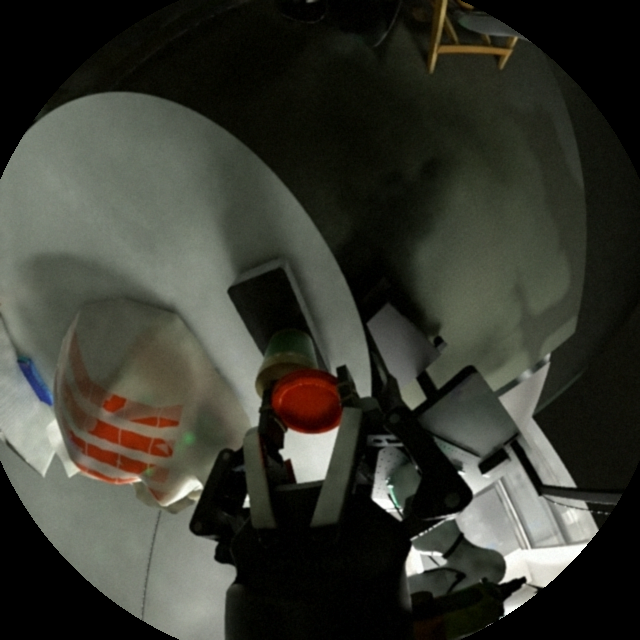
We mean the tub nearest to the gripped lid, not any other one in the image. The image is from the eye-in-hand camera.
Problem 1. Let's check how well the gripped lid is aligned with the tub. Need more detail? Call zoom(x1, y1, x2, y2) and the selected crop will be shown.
zoom(190, 310, 400, 520)
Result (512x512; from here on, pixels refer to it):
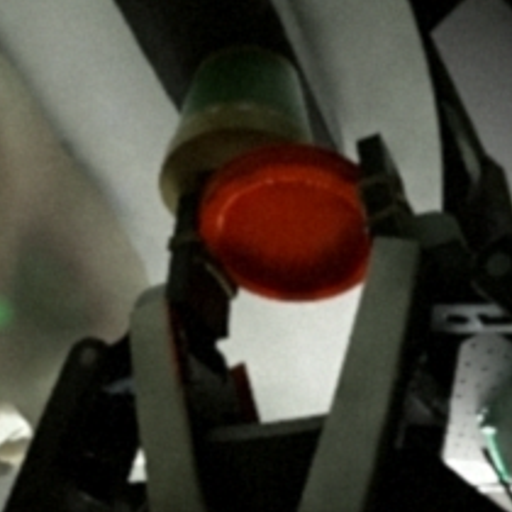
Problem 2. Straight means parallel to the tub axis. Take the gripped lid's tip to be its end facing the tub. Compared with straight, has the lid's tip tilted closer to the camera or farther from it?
Farther from the camera.
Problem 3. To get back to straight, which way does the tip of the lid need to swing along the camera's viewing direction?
Toward the camera
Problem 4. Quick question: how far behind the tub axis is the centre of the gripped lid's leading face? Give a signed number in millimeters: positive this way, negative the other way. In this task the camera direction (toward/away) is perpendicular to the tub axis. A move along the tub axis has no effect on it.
2
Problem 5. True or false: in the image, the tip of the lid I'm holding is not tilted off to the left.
True
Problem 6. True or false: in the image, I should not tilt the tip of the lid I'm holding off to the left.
False
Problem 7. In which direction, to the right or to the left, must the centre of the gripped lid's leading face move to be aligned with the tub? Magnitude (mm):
14 mm left
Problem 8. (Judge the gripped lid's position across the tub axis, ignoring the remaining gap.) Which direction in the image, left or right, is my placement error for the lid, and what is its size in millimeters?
Right, 14 mm
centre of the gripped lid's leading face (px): (294, 223)
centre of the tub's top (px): (241, 192)
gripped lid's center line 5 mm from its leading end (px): (293, 235)
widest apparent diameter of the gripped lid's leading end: 192 px
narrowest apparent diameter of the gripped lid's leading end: 146 px
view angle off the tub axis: 45.2°
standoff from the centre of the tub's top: 10 mm
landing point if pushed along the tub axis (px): (292, 197)
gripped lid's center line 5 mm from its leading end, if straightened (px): (295, 237)
